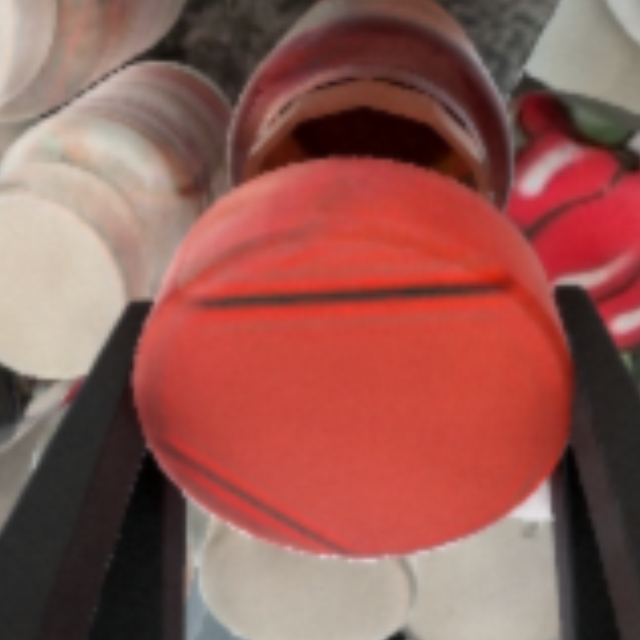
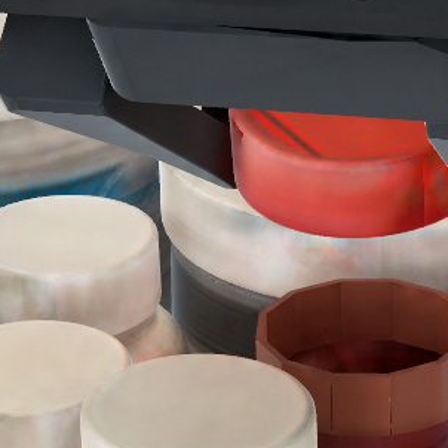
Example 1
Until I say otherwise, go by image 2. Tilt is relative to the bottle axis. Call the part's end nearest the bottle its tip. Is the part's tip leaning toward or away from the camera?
It's leaning away from the camera.
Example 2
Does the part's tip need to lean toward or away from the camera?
It needs to lean toward the camera.
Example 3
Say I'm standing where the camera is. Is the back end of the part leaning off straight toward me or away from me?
Toward
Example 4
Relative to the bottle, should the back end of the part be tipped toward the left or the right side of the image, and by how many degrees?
Toward the right side, 2 degrees
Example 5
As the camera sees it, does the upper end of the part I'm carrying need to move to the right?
Yes
